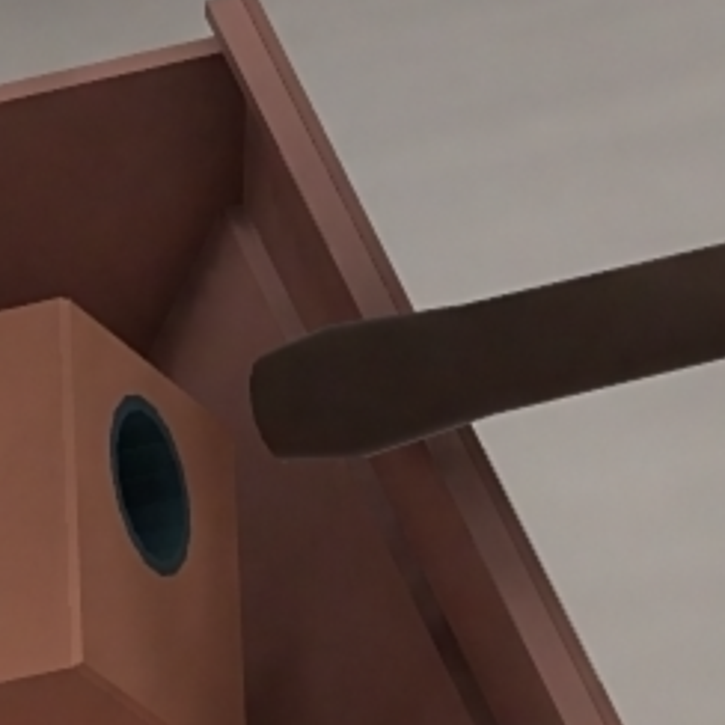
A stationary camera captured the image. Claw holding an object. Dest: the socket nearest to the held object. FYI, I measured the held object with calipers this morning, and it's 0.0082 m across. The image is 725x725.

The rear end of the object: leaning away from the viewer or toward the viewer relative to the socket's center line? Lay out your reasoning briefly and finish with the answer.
If it were straight, the object would be seen about 68° from end-on
It's seen about 64° from end-on
Its rear end leans 68 - 64 = 4° toward the viewer, so its leading end points away from the viewer
Answer: Toward
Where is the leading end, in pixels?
(276, 408)
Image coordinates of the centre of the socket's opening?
(150, 485)
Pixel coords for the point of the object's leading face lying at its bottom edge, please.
(290, 466)
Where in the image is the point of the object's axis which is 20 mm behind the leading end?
(568, 338)
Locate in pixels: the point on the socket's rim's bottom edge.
(167, 561)
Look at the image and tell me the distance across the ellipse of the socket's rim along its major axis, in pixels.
153 px
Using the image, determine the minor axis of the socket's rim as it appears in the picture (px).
59 px
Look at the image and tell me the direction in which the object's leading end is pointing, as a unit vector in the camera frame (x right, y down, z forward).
[-0.88, 0.21, 0.43]
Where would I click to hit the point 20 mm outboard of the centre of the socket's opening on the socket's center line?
(448, 419)
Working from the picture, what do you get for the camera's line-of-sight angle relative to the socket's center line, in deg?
67 degrees
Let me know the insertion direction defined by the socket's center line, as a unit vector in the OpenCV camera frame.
[-0.91, 0.20, 0.37]
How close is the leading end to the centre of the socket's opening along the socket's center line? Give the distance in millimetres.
9.5 mm
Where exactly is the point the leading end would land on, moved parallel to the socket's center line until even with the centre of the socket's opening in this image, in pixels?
(136, 439)
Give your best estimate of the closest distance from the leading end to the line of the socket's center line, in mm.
3.0 mm
